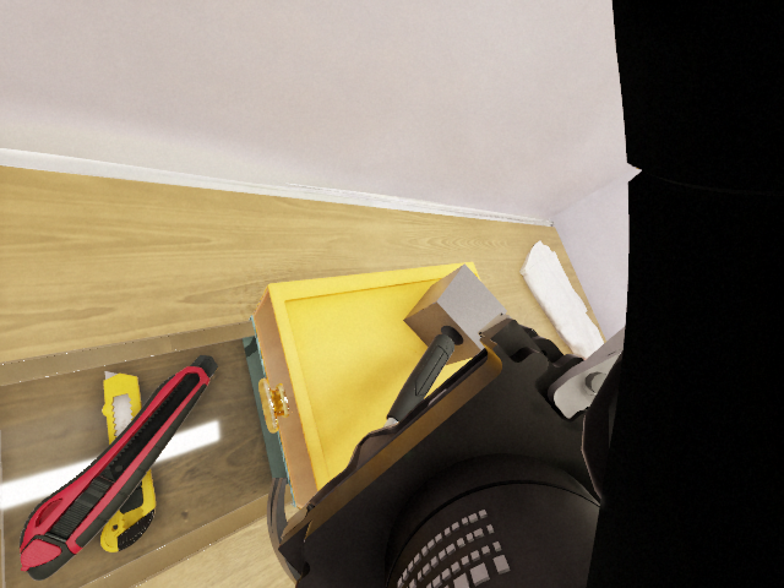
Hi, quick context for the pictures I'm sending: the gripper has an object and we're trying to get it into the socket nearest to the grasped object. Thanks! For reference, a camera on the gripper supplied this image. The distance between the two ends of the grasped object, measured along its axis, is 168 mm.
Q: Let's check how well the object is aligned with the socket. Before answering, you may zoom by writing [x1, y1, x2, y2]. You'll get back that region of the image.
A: [380, 300, 510, 430]
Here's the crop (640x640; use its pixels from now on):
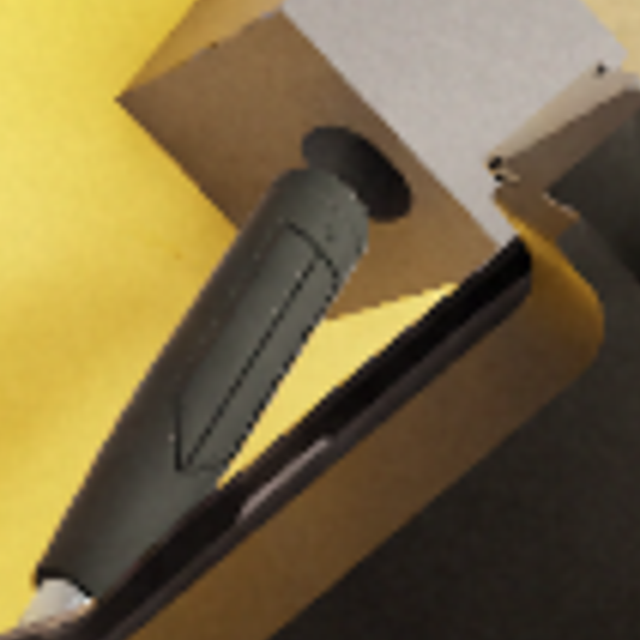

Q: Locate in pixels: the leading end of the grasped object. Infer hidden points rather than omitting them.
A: [325, 204]

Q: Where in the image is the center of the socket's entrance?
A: [356, 174]

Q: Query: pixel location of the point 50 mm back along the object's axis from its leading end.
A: [186, 419]

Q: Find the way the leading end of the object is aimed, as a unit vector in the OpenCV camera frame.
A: [0.52, -0.50, 0.70]

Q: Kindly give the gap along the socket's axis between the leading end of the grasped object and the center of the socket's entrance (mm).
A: 8.7 mm

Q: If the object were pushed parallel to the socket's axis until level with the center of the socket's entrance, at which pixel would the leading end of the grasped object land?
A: [347, 169]

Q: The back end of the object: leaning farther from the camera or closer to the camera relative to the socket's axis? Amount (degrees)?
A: Closer, 7°

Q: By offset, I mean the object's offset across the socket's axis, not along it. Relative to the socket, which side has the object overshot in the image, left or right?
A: Left

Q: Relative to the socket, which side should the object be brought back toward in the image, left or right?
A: Right
